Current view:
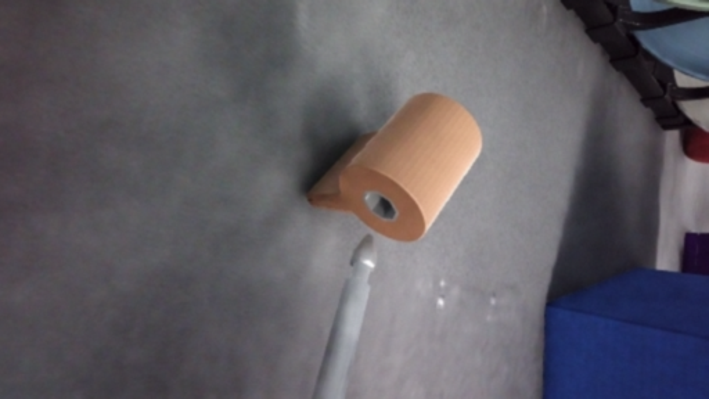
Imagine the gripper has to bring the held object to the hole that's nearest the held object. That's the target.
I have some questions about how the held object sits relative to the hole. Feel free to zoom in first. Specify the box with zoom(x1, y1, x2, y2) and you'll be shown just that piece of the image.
zoom(280, 160, 440, 320)
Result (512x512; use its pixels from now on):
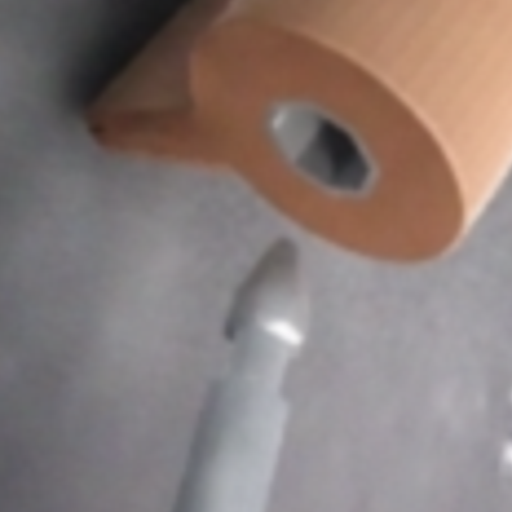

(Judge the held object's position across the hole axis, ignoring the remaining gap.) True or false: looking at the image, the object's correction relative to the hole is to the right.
False

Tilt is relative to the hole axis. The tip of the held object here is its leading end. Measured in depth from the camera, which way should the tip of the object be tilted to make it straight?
Toward the camera

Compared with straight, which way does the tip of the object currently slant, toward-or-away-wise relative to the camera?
Away from the camera

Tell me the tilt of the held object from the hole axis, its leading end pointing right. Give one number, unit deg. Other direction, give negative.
-18

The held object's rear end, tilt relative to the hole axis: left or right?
Right
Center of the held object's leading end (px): [286, 245]
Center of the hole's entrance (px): [320, 149]
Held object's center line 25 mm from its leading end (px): [225, 479]
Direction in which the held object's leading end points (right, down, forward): [0.22, -0.70, 0.68]
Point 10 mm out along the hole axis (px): [262, 221]
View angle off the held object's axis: 51 degrees
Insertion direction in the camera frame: [0.57, -0.67, 0.48]
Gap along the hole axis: 10.0 mm
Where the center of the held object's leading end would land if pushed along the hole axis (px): [342, 172]
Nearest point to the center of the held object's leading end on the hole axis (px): [262, 221]
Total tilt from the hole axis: 23 degrees
